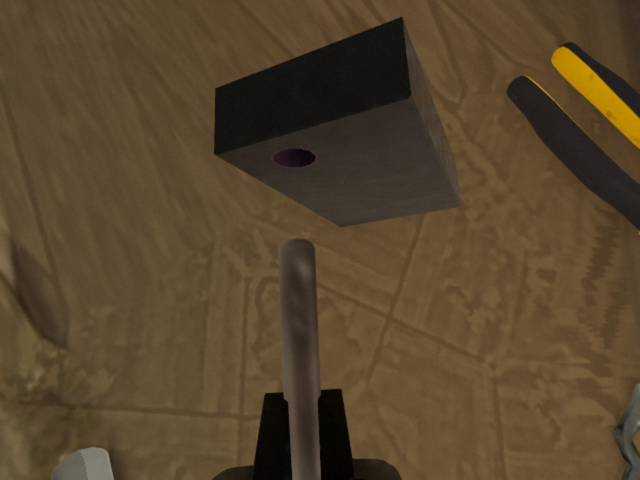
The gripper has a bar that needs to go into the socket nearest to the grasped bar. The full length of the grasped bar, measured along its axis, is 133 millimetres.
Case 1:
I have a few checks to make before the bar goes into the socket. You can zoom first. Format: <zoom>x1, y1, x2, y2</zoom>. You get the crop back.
<zoom>160, 90, 420, 350</zoom>
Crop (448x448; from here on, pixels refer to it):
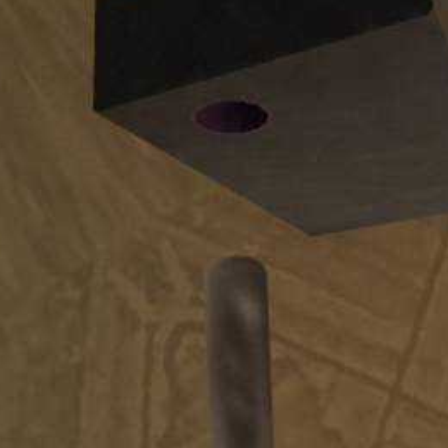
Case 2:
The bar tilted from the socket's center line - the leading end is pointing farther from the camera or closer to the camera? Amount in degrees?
closer, 12°
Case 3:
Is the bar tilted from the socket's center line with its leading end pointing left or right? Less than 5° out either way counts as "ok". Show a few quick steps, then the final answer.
Leading end at (233, 255)
30 mm back along its center line: (242, 414)
If it were straight, that would be at (239, 417)
The difference has a component of 3.0 px right
At about 5.47 px/mm, that's 3.0 / 5.47 = 0.5 mm
Its back end leans asin(0.5 / 30) = 1° that way, so its leading end points left
=> ok
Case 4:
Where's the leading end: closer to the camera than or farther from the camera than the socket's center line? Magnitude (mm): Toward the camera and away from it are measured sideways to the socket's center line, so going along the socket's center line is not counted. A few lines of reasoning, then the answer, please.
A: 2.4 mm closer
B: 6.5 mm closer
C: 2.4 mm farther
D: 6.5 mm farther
Leading end at (233, 255), socket at (232, 118)
Gap along the axis ≈ 27.0 mm
Pushed straight in, it lands at (229, 123)
Its miss has a component of 5.4 px farther from the camera
Scale that way ≈ 2.22 px/mm
Offset = 5.4 / 2.22 = 2.4 mm
=> C
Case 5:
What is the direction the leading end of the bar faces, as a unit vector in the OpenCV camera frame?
[-0.05, -1.00, 0.03]
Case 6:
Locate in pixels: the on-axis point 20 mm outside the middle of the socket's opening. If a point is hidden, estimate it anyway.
(235, 215)
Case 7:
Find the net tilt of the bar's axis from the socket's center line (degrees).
12°
